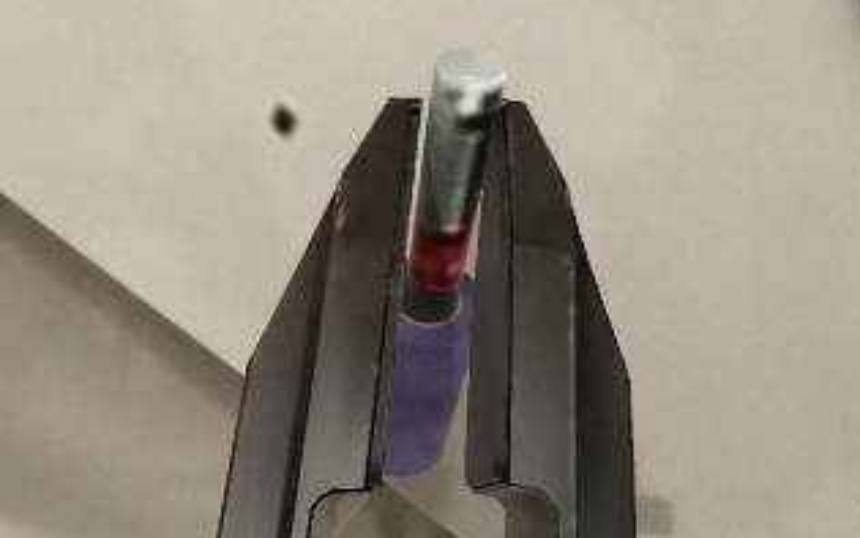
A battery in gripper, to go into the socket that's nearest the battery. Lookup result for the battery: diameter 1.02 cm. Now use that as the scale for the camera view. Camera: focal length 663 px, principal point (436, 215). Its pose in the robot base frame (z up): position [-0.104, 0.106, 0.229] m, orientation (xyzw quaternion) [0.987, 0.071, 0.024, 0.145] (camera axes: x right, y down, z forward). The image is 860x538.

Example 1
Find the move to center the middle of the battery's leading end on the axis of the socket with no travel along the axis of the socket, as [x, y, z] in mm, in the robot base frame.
[-0.6, -0.7, 1.5]
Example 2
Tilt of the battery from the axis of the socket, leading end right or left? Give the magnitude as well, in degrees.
1° right
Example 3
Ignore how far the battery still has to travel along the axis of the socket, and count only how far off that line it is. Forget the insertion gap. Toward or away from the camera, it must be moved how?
Toward the camera
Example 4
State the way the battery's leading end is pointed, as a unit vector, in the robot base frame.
[0.02, -0.89, -0.46]
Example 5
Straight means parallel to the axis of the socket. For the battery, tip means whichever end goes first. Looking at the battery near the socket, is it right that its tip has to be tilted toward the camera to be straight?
Yes
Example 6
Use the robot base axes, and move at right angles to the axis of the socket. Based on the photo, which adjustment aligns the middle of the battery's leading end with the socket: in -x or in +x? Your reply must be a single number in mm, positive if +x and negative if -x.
-1
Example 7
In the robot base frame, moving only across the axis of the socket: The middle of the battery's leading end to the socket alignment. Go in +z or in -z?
+z
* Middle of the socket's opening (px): (427, 298)
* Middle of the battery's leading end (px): (434, 275)
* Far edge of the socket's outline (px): (432, 275)
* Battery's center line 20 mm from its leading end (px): (448, 194)
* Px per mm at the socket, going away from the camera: 4.1
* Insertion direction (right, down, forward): [-0.14, 0.73, 0.66]
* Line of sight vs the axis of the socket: 41°
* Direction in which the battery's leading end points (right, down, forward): [-0.12, 0.71, 0.69]
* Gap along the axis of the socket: 5 mm
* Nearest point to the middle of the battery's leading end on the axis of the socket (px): (430, 281)
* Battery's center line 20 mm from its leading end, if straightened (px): (451, 192)
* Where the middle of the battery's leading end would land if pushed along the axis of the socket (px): (430, 291)
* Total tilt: 2°
